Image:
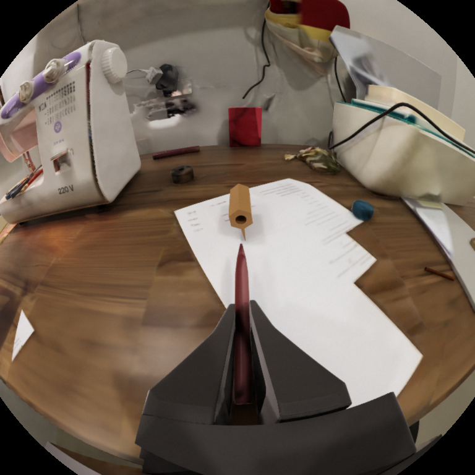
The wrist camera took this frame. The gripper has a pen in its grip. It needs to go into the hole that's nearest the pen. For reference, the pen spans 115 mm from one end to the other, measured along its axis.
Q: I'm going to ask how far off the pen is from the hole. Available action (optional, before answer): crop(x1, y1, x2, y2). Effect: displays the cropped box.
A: crop(190, 190, 290, 290)
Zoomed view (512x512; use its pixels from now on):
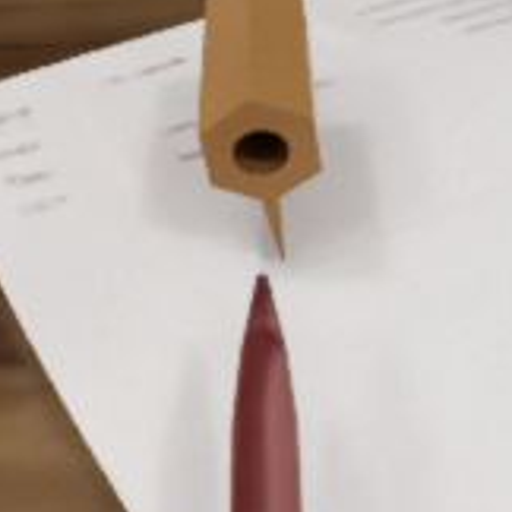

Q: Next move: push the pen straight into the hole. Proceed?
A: Yes. It's lined up and straight, so slide it straight in.
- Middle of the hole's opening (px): (260, 153)
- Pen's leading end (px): (262, 276)
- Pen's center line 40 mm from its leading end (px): (265, 488)
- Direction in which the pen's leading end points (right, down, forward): [0.00, -0.67, 0.74]
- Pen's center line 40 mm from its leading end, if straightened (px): (265, 487)
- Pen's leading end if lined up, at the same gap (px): (263, 277)
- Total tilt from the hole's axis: 0.3°
